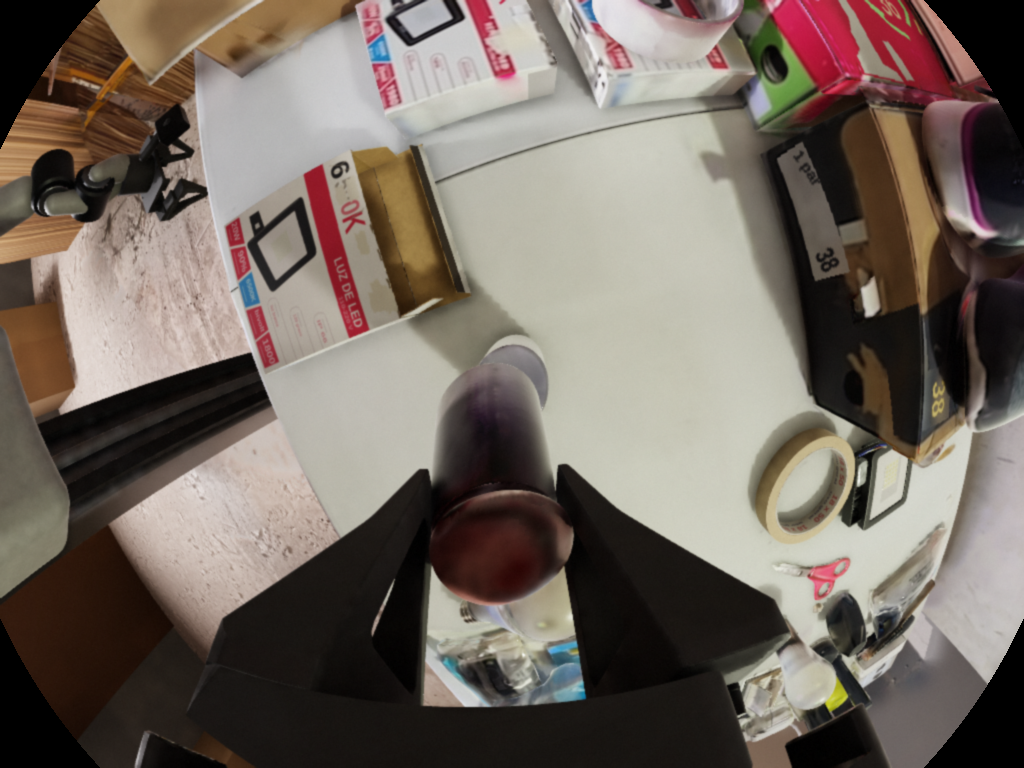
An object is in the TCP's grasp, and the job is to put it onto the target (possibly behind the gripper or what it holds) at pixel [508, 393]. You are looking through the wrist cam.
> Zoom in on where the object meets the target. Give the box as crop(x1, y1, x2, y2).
crop(370, 280, 710, 620)
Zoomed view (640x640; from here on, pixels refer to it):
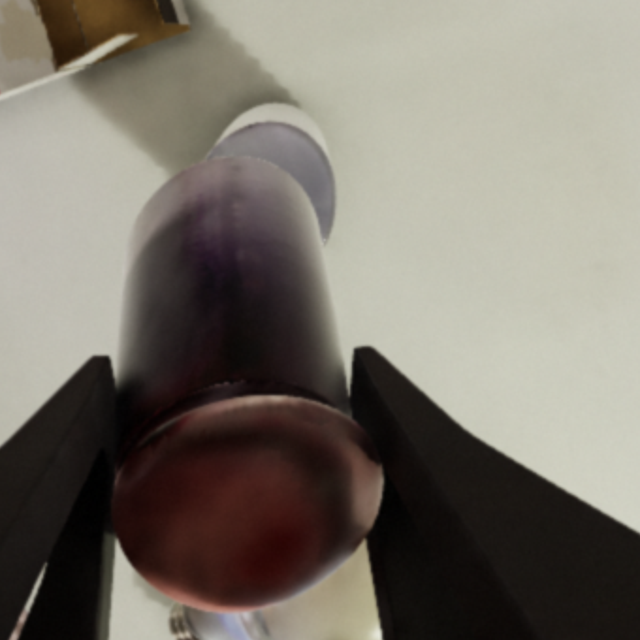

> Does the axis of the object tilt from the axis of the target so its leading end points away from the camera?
No

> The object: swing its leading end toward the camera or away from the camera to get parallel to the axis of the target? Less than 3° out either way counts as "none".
Away

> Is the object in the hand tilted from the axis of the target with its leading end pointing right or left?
Left

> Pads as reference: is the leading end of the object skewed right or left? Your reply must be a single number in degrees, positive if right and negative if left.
-2
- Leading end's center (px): x=220, y=262
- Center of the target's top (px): x=260, y=213
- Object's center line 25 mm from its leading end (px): x=225, y=339
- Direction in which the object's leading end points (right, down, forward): [-0.08, -0.47, 0.88]
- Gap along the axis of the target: 42.6 mm
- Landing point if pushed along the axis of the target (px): x=237, y=210
